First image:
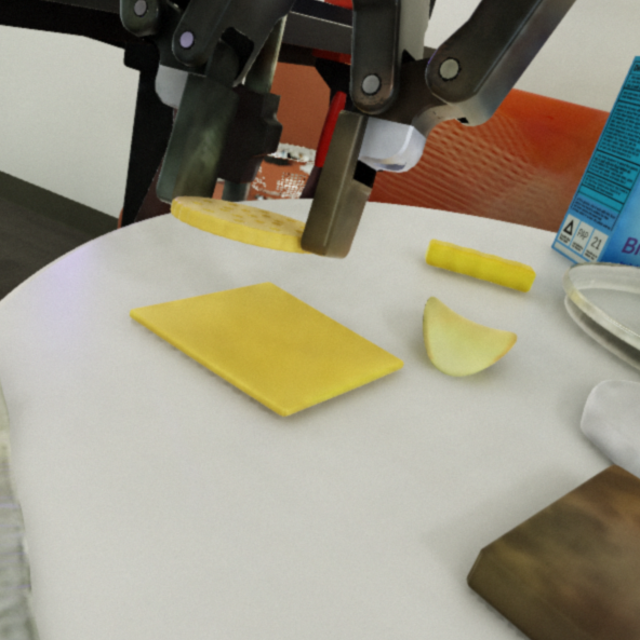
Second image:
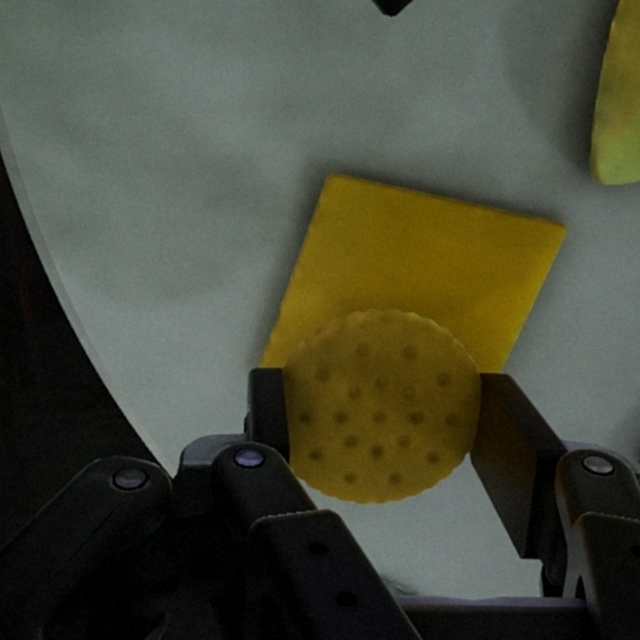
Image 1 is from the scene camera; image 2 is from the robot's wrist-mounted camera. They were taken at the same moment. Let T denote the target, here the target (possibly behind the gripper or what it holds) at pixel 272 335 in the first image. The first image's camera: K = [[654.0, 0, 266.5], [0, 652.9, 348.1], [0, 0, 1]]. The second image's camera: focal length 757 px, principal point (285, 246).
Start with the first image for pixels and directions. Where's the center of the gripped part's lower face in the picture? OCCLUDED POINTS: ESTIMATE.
(249, 230)
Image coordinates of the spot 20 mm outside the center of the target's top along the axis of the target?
(287, 278)
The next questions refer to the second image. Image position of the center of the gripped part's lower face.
(375, 405)
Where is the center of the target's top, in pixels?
(407, 310)
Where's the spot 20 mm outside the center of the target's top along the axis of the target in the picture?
(426, 357)
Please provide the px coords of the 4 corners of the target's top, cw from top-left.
(322, 170), (573, 227), (476, 424), (254, 388)
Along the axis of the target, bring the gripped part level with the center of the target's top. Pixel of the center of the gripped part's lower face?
(352, 327)
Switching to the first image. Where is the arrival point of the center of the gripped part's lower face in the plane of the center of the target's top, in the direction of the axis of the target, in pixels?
(228, 322)
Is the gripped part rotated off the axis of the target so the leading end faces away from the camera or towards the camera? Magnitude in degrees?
8.3° towards
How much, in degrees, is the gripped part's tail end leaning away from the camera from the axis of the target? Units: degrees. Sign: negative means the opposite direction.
8.3
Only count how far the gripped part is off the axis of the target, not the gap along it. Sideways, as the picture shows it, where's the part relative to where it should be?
Too far left
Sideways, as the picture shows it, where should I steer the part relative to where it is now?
Further right
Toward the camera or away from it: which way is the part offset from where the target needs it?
Away
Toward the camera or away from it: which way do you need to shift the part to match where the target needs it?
Toward
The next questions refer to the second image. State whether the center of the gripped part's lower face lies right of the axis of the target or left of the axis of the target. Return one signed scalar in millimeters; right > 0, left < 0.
-15
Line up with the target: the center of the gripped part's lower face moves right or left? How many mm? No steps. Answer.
15 mm right
